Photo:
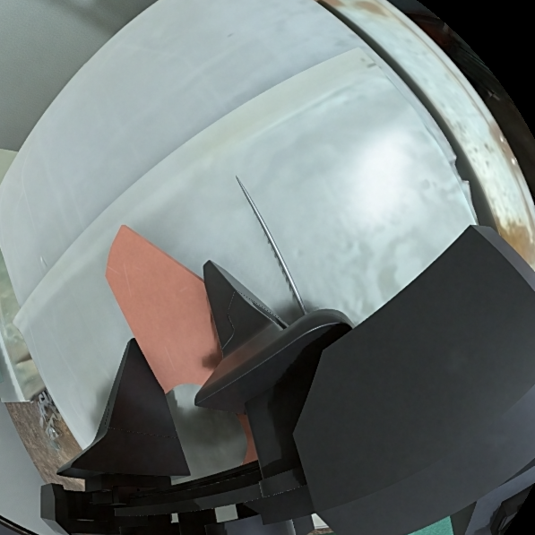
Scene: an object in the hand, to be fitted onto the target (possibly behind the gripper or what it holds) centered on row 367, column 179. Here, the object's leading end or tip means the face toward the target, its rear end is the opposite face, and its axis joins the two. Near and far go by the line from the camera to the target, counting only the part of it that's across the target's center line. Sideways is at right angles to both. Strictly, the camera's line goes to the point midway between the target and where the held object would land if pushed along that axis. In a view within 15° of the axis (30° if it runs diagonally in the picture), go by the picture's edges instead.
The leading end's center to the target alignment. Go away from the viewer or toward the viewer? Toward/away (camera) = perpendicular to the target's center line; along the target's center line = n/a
away

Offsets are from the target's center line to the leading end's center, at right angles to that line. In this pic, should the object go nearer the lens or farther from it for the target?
Farther

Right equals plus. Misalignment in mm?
27.2 mm

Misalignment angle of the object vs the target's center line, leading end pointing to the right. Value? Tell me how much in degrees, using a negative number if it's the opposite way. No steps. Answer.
0.1

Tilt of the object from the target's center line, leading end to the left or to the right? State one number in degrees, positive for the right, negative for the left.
0.1

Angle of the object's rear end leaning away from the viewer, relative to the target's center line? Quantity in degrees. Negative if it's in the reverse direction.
1.0

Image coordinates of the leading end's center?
(223, 396)

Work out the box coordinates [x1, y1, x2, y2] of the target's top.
[15, 47, 505, 483]

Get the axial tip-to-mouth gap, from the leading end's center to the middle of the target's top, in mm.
21.3 mm
